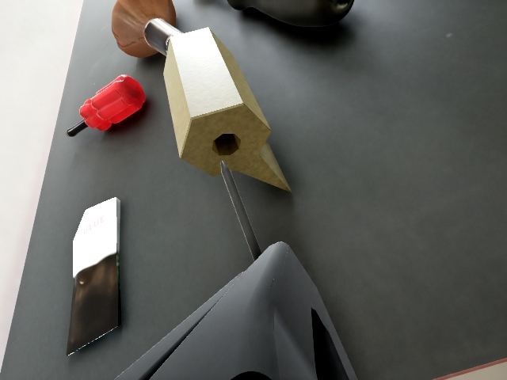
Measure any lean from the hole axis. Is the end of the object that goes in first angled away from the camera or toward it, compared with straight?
toward

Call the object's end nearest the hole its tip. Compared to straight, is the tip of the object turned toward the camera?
Yes

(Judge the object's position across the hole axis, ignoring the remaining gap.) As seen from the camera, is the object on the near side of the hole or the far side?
near

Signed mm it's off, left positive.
2.4 mm

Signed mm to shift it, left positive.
-2.4 mm

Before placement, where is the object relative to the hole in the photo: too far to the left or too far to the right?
It's too far to the left.

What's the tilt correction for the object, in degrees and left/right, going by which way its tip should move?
2° right

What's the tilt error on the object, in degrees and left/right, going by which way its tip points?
2° left

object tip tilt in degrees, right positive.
-2
